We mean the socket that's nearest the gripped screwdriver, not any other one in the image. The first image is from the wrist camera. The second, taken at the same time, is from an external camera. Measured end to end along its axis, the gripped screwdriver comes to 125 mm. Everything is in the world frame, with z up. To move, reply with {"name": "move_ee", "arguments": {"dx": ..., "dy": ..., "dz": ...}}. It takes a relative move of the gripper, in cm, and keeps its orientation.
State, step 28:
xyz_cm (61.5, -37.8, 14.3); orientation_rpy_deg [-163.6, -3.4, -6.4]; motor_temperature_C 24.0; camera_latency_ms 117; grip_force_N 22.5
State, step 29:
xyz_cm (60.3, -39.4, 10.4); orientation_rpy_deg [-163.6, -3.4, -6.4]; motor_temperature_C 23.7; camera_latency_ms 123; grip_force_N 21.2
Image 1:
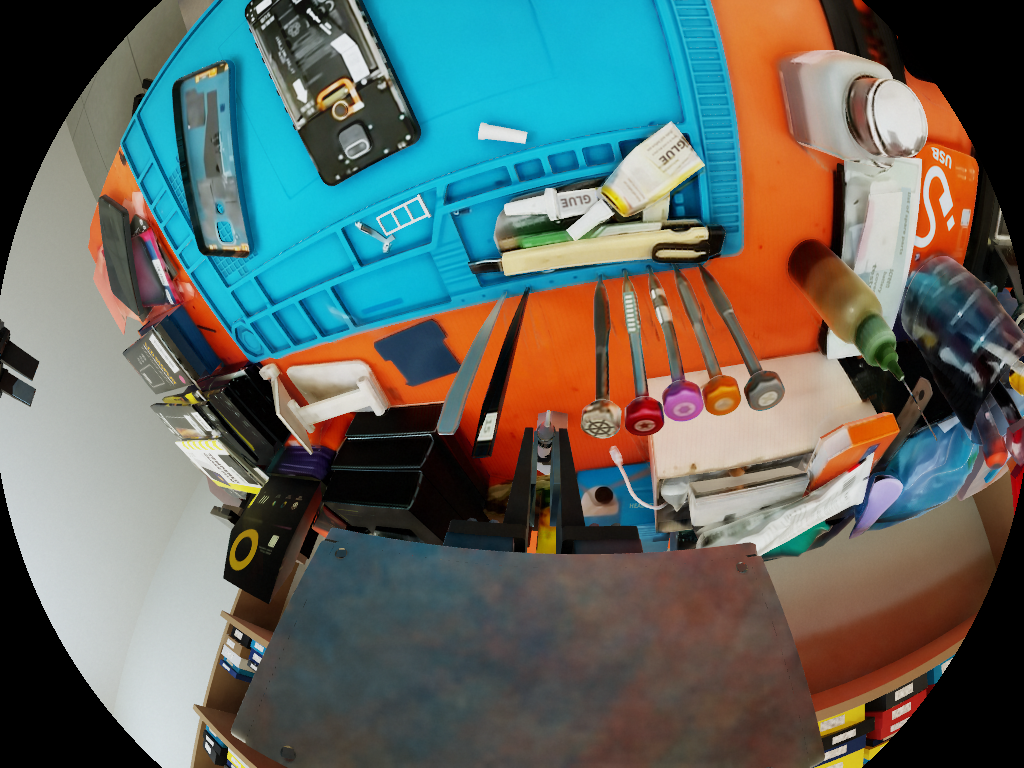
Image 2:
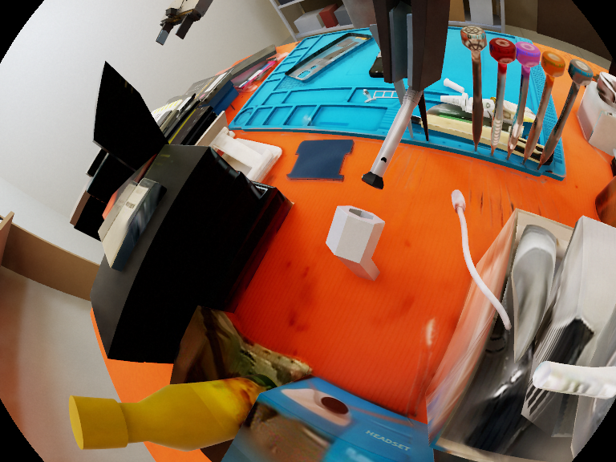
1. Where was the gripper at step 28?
(61.5, -37.8, 14.3)
